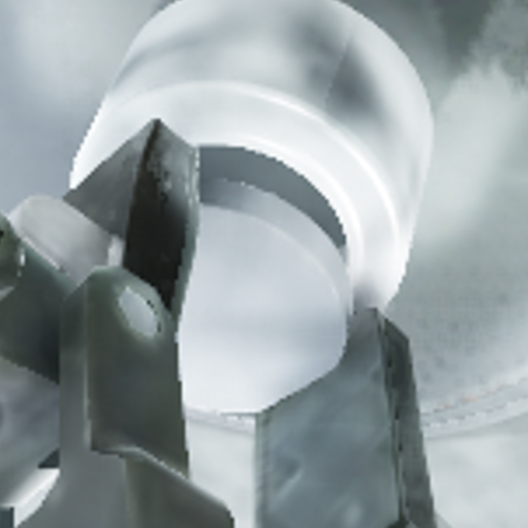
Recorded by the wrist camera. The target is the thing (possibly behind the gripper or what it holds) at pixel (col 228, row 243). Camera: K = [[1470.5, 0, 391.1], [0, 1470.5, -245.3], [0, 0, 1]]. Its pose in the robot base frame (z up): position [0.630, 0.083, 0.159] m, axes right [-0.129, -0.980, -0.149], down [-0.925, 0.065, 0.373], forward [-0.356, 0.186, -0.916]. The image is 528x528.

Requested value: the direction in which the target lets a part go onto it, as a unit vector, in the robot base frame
[0.00, 0.00, -1.00]
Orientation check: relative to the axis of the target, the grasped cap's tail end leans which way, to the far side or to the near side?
Far side
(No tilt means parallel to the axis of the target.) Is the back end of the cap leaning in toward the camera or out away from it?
away
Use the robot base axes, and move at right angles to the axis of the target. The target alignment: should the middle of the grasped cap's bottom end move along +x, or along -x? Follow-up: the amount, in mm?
4 mm +x
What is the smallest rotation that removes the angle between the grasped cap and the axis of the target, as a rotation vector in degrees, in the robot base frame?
[0, 3, 0]
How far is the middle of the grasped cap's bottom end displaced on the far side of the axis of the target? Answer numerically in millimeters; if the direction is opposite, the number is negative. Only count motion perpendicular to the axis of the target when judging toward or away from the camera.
+4
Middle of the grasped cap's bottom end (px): (219, 279)
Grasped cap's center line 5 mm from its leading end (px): (209, 309)
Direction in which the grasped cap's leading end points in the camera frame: [0.14, -0.43, 0.89]
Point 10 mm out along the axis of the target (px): (207, 299)
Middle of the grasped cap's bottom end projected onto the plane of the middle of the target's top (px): (223, 267)
